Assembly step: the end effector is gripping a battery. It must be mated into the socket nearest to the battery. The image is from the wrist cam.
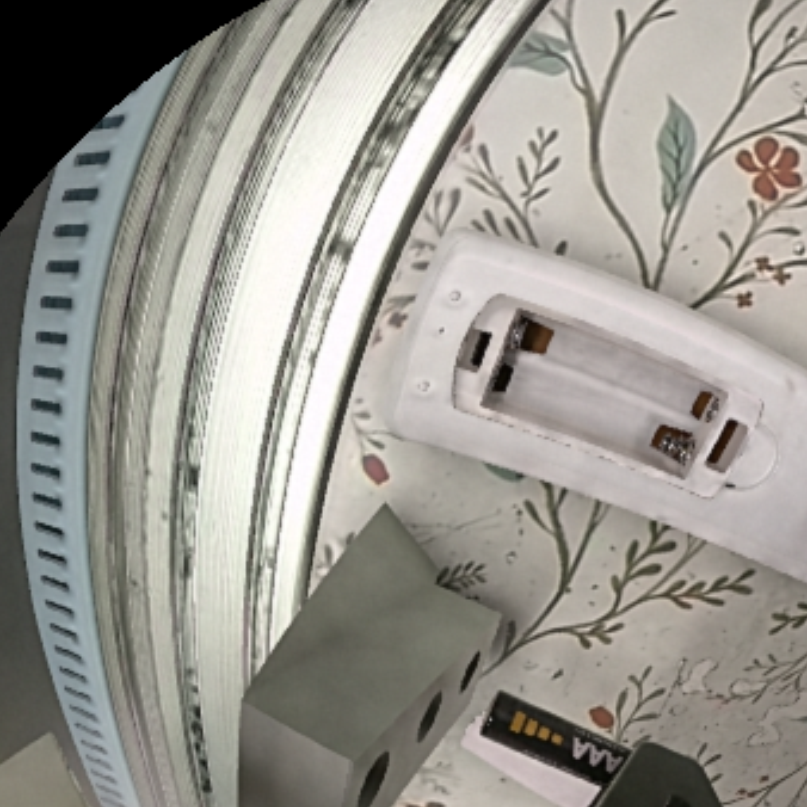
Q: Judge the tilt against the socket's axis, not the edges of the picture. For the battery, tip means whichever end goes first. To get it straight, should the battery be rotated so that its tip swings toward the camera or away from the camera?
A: Away from the camera
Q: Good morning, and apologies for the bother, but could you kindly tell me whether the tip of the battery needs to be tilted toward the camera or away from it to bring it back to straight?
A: Away
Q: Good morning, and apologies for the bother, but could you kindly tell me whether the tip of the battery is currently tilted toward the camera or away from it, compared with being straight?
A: Toward
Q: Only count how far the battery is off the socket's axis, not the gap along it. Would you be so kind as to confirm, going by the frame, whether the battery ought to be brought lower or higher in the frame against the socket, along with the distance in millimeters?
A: Lower, 6.0 mm
